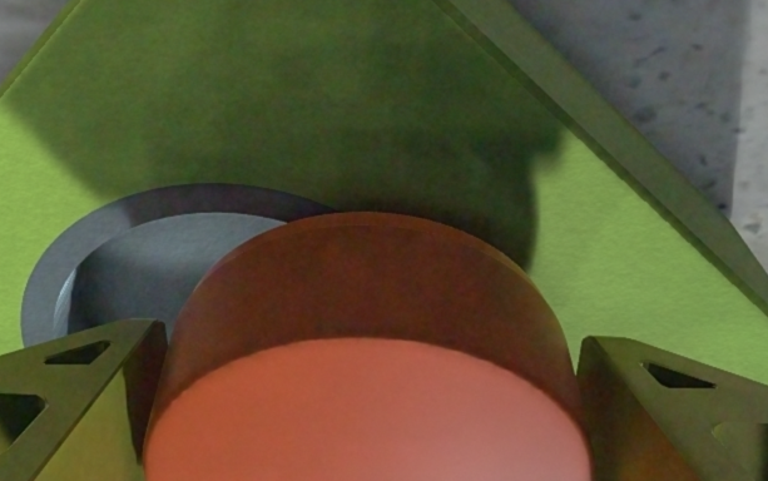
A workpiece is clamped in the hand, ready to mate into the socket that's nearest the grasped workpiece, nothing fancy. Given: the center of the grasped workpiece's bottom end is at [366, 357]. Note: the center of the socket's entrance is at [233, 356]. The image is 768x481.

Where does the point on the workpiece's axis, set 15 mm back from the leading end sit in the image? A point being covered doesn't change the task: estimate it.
[365, 464]
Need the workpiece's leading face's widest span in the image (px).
377 px
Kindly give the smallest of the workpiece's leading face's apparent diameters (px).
258 px
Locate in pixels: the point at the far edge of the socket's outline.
[229, 470]
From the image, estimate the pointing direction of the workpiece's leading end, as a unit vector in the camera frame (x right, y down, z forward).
[0.05, -0.49, 0.87]
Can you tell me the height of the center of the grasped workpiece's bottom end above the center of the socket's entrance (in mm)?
4.8 mm
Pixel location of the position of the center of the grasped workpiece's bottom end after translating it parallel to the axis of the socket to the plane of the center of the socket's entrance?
[366, 329]
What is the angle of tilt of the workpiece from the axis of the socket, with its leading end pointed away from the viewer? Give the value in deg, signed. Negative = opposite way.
-1
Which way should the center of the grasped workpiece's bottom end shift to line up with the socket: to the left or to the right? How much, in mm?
left, 18.3 mm
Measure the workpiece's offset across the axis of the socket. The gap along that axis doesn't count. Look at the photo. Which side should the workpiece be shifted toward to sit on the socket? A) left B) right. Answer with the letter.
A
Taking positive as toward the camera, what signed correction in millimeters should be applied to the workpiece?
-7.9 mm
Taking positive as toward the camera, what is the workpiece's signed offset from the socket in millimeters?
+7.9 mm
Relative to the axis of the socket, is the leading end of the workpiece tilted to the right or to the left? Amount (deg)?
0 deg
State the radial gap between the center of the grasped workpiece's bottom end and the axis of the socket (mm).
19.9 mm
